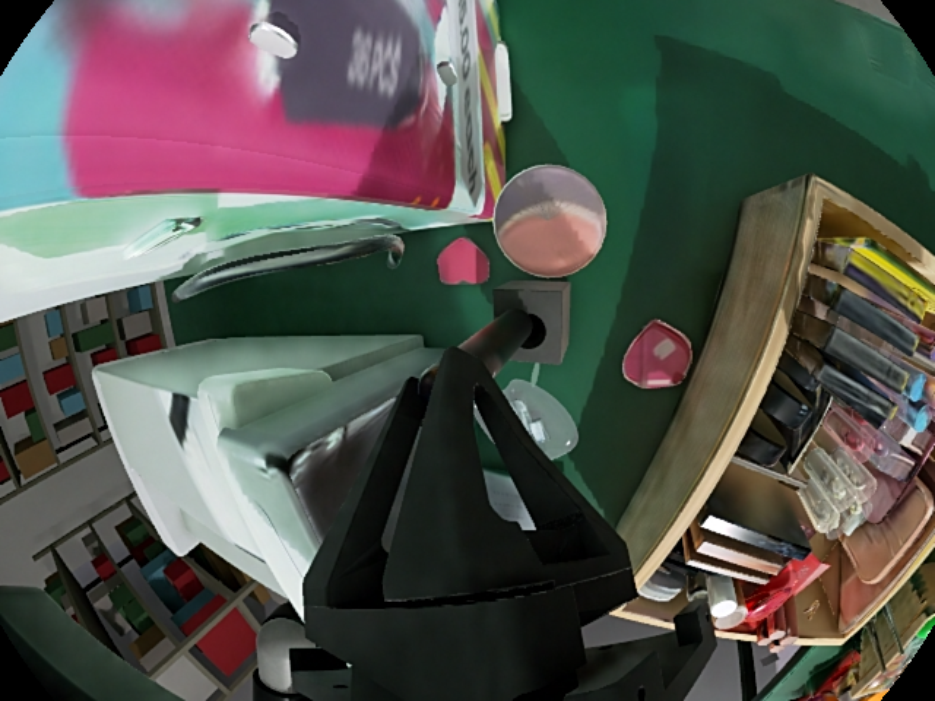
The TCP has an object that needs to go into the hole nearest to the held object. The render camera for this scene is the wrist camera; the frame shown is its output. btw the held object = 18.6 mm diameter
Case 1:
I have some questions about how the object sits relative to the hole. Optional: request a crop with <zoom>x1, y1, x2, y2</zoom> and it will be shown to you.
<zoom>420, 270, 570, 420</zoom>
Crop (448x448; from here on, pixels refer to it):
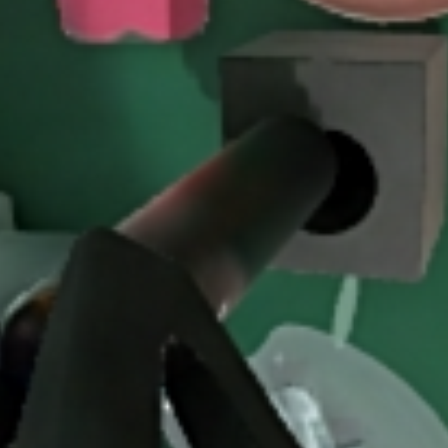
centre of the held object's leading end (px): (290, 162)
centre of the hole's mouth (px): (322, 182)
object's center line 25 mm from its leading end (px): (255, 195)
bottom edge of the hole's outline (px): (320, 235)
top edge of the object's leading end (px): (291, 113)
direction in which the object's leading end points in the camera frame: [0.35, -0.28, 0.89]
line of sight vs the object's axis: 19°
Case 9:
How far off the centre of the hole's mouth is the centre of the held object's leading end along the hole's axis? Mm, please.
Unclear at this size: probably 0 to 8 mm. A closer look would help.
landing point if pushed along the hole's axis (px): (291, 160)
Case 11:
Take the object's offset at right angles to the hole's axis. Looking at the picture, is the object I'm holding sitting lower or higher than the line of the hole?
higher
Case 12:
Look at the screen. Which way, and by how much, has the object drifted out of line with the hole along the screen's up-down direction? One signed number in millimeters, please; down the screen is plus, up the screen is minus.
-3.5 mm
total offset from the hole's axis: 7.2 mm
